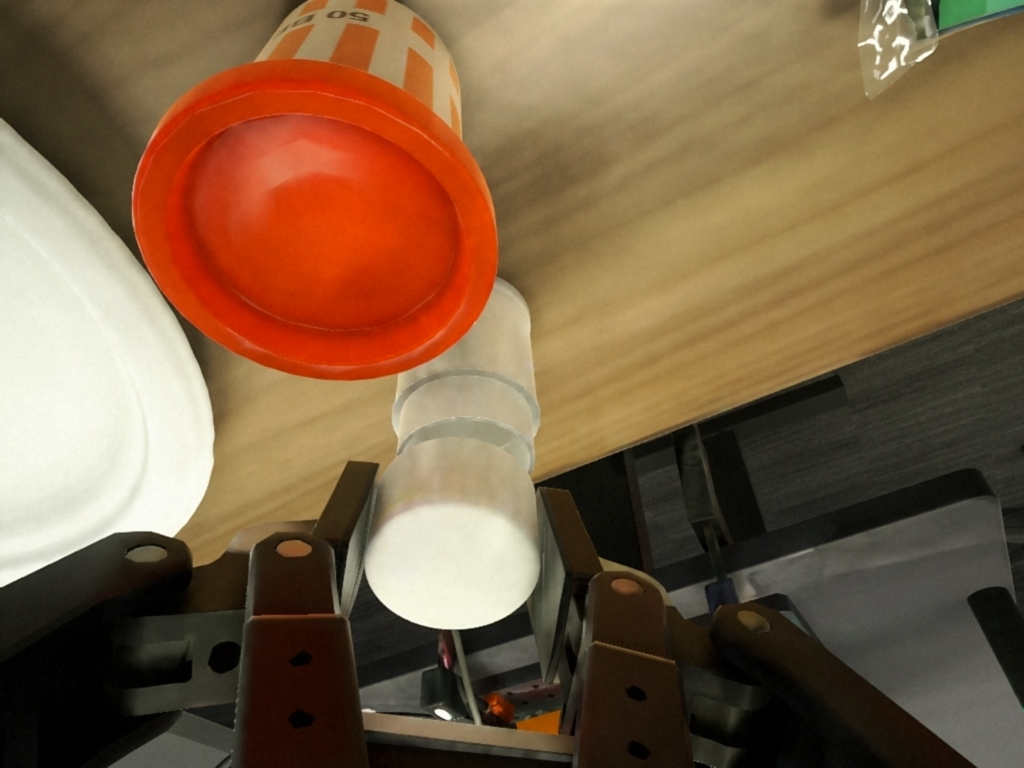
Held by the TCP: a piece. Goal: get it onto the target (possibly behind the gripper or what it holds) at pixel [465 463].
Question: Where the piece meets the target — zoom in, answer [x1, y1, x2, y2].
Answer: [320, 370, 640, 690]
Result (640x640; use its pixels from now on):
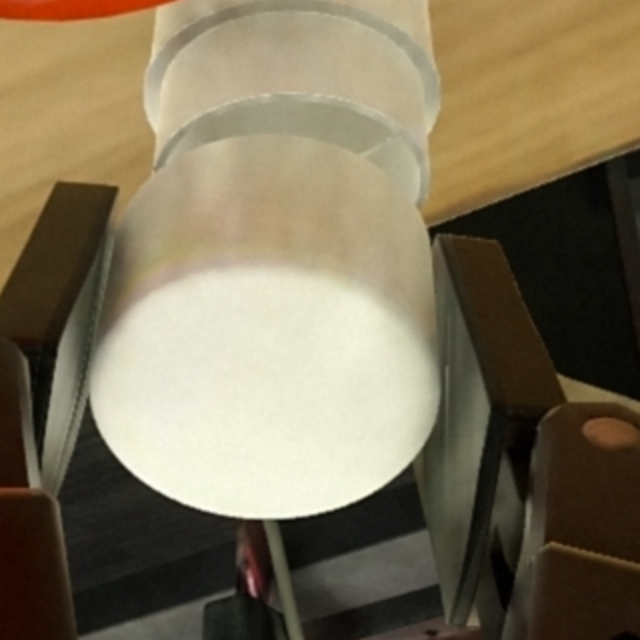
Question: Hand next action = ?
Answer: Tilt the piece's back end 15 deg away from the camera, pivoting on its leading end. Shift the piece 1.7 mm right and 1.5 mm toward the camera. Then push it straight on.
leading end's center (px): (273, 263)
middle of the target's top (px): (291, 187)
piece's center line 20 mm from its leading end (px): (264, 406)
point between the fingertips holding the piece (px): (264, 294)
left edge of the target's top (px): (150, 184)
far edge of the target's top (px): (288, 268)
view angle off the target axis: 52 deg
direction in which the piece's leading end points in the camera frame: [-0.03, -0.51, 0.86]
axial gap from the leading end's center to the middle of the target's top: 8.7 mm
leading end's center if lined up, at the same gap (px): (290, 254)
